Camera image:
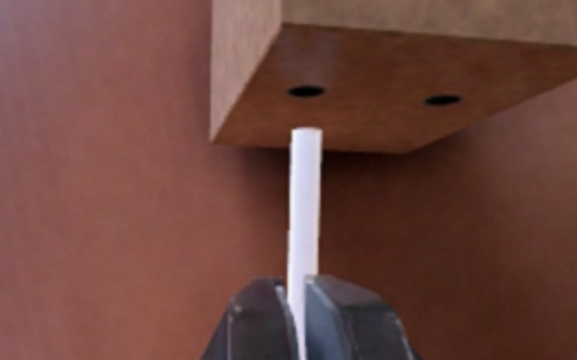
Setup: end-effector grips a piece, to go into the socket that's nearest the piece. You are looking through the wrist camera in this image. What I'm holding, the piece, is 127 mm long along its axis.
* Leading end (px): (306, 130)
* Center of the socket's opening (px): (306, 91)
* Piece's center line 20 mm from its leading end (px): (303, 244)
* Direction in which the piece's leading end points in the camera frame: [0.01, -1.00, -0.09]
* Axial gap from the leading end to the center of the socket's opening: 6.8 mm
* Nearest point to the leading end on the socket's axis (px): (305, 130)
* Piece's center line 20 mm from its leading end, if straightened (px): (304, 244)
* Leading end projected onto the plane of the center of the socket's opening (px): (307, 92)
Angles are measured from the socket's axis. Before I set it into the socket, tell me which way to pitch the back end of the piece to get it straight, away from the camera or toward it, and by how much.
Toward the camera by 4°
